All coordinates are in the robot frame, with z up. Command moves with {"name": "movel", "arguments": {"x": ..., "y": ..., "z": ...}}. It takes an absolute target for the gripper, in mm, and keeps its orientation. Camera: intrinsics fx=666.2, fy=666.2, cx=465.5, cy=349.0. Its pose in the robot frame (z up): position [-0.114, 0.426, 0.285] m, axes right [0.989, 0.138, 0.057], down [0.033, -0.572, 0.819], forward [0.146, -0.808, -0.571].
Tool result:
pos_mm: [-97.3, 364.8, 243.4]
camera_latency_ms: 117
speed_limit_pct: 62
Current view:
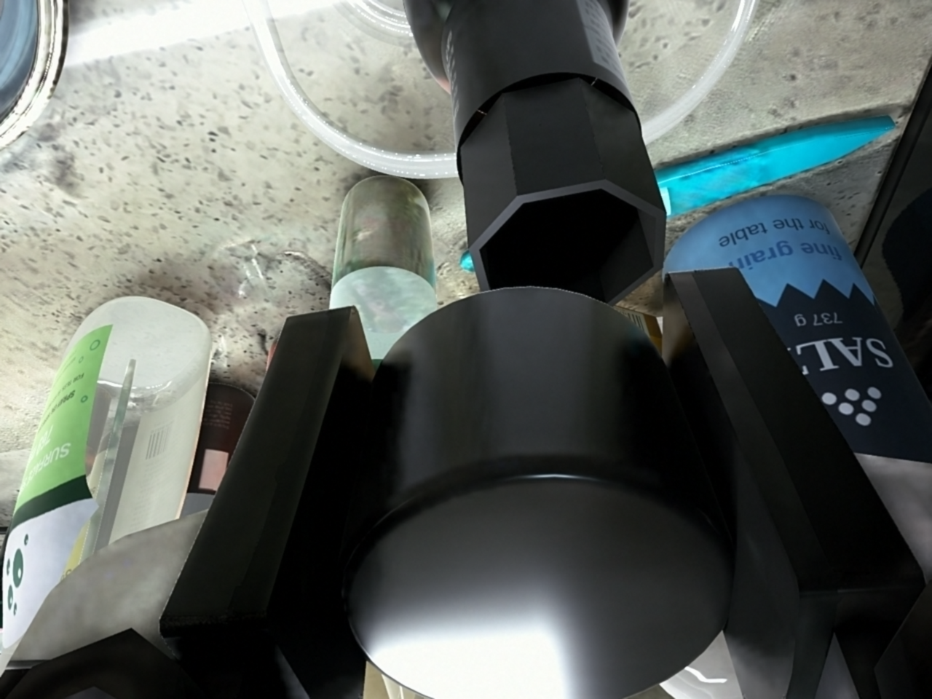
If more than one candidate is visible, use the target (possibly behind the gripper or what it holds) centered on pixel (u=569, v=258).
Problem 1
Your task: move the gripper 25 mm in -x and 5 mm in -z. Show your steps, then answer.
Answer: Now at [-97.3, 364.8, 243.4]
Move by [-25.0, 0.0, -5.0]
x: -97.3 - 25.0 = -122.3
y: 364.8 + 0.0 = 364.8
z: 243.4 - 5.0 = 238.4
Answer: {"name": "movel", "arguments": {"x": -122.3, "y": 364.8, "z": 238.4}}
